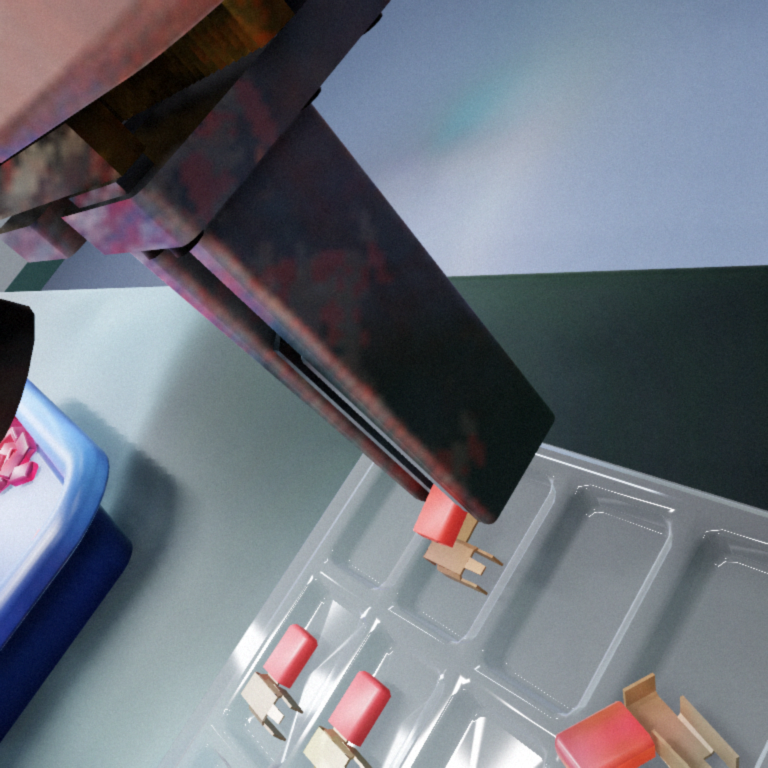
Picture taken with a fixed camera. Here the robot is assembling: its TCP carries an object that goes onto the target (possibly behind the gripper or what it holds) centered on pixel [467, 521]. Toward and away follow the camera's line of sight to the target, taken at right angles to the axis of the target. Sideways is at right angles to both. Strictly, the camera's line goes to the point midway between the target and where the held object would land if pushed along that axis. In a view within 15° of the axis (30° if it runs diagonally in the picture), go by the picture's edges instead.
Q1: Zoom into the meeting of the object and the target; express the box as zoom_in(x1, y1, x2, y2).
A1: zoom_in(390, 440, 590, 640)
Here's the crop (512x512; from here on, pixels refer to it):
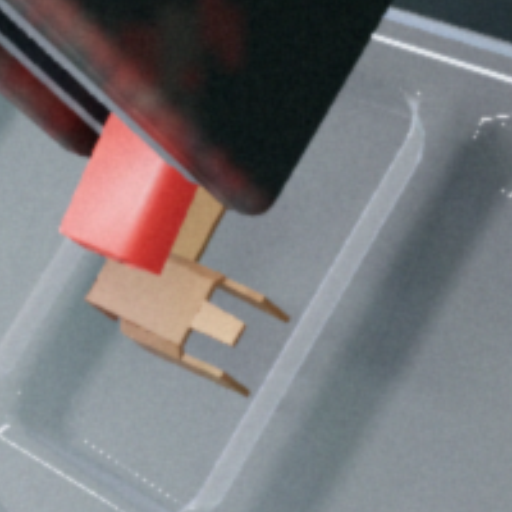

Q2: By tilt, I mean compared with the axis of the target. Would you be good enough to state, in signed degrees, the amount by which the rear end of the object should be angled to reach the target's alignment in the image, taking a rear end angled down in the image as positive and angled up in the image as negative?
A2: -7°

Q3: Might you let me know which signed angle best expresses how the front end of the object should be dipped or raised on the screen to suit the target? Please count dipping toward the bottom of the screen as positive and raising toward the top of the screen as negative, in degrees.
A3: +7°

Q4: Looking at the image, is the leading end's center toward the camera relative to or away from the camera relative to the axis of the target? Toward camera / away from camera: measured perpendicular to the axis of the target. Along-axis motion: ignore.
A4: toward

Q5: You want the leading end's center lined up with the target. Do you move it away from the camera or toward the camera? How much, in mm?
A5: away, 10 mm
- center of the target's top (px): (197, 209)
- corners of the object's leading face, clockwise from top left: (156, 105), (234, 129), (168, 283), (91, 252)
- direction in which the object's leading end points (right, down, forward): [0.69, 0.45, 0.56]
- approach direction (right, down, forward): [0.63, 0.56, 0.54]
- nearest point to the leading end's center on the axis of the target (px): (90, 121)
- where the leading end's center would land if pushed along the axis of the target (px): (272, 280)
